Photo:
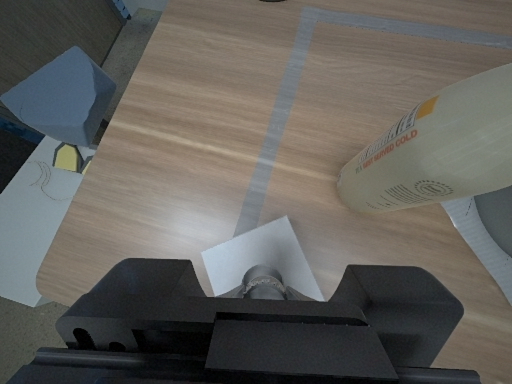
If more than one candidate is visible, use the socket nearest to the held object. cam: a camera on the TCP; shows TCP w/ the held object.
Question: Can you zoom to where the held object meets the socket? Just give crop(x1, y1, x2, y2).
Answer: crop(210, 240, 310, 340)
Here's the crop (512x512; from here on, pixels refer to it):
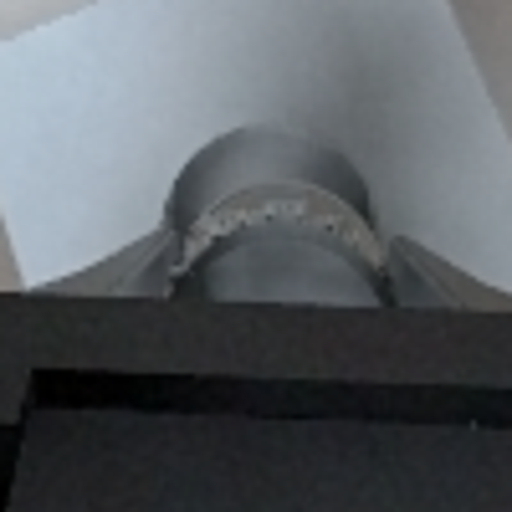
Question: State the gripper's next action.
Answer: Move the held object 1.9 mm to the left and 3.7 mm toward the top of the picture. Then push it straight in.
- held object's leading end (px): (281, 292)
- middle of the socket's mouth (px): (269, 241)
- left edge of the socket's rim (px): (159, 239)
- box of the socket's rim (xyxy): [160, 124, 380, 363]
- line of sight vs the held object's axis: 15.2°
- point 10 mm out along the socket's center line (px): (269, 258)
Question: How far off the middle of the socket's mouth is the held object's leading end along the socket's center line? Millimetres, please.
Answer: Can't tell exactly when looking along the axis: roughly 10 to 29 mm. A side view would settle it.
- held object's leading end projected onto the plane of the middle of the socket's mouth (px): (281, 265)
